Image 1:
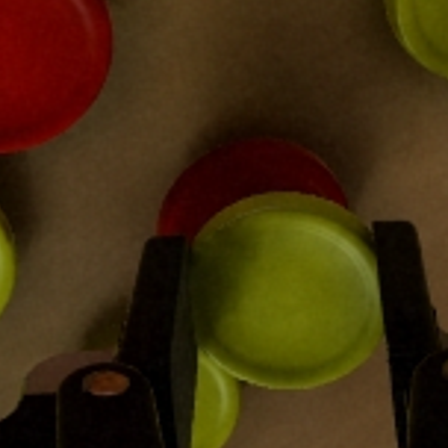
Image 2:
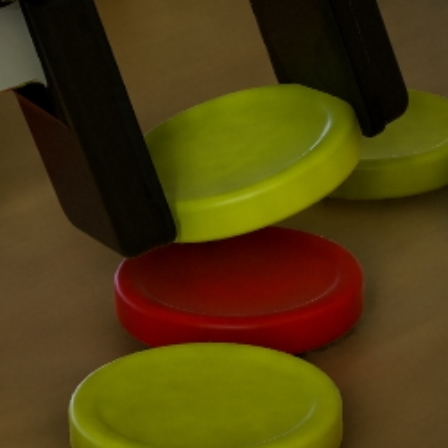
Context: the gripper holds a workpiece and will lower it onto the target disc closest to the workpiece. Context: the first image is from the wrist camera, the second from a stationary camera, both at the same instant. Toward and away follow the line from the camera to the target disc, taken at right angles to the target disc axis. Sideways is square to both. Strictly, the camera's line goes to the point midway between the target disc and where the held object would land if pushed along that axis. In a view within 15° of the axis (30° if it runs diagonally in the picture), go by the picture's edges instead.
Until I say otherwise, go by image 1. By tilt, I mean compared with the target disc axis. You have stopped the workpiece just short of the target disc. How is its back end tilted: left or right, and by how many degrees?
Left, 13°

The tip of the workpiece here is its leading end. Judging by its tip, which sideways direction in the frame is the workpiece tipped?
Right

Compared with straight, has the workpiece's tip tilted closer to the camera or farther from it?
Farther from the camera.

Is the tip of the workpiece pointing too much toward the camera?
No

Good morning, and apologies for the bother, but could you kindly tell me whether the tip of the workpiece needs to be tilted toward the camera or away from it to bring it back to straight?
Toward

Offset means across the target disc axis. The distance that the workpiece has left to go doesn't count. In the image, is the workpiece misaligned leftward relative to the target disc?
No

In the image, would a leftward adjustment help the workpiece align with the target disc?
Yes
